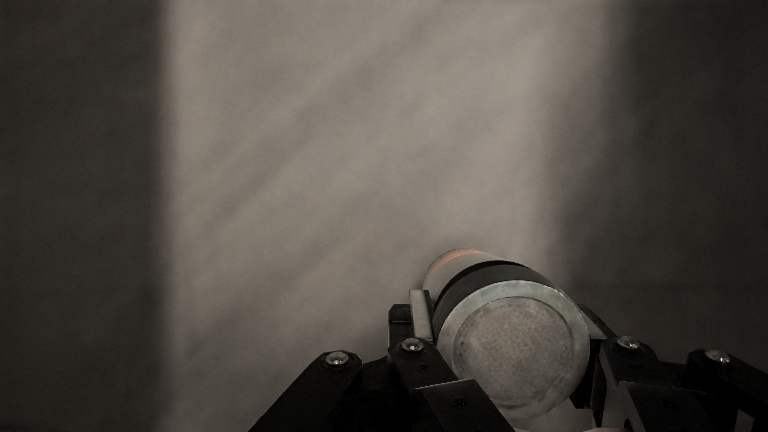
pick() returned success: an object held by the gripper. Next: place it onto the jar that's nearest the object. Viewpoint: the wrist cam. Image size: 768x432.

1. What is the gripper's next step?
Swing the object's tail end 3 degrees left and 14 degrees toward the top of the picture, pivoting on its leading end. Then push it straight on.

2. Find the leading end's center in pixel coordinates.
(501, 332)

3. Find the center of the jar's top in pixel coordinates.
(498, 327)

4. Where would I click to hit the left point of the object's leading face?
(430, 333)

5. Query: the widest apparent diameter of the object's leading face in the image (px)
142 px

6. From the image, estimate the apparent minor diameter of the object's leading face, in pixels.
128 px

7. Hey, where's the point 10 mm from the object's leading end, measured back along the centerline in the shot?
(510, 349)

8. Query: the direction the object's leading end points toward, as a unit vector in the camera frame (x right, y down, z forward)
[-0.01, -0.22, 0.97]

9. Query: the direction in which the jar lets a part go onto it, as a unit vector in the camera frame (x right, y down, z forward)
[0.05, 0.02, 1.00]

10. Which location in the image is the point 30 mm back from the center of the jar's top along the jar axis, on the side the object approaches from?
(522, 353)

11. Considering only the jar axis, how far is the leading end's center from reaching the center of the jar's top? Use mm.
6.5 mm

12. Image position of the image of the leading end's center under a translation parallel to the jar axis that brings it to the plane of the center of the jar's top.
(497, 327)
